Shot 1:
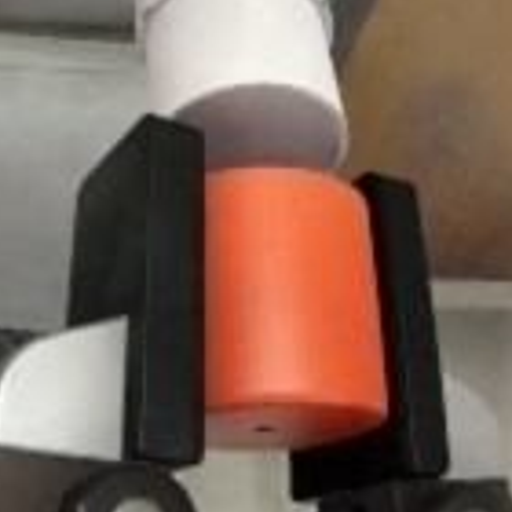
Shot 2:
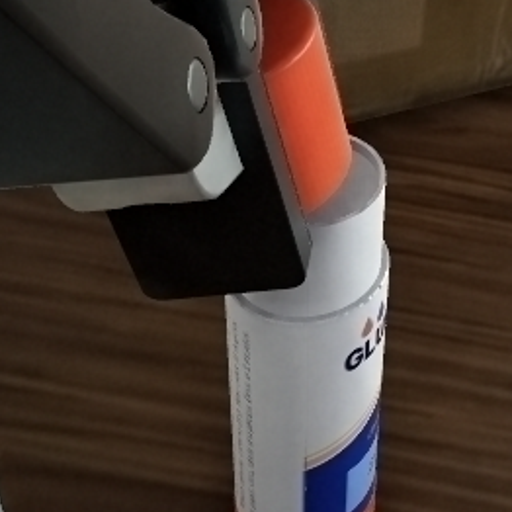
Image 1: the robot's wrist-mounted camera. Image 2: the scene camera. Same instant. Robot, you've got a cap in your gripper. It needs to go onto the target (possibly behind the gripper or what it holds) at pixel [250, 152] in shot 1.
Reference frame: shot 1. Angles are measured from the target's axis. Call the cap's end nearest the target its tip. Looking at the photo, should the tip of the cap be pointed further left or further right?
It should be pointed further left.

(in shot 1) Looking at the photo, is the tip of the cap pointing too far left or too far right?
It's pointing too far right.

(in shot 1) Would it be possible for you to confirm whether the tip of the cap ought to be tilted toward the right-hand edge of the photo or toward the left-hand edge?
It ought to be tilted toward the left-hand edge.

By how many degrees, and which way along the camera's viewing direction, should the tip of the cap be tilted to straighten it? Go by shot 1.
11° away from the camera

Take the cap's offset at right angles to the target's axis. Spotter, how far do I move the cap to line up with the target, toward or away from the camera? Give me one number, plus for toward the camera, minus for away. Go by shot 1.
+7.6 mm
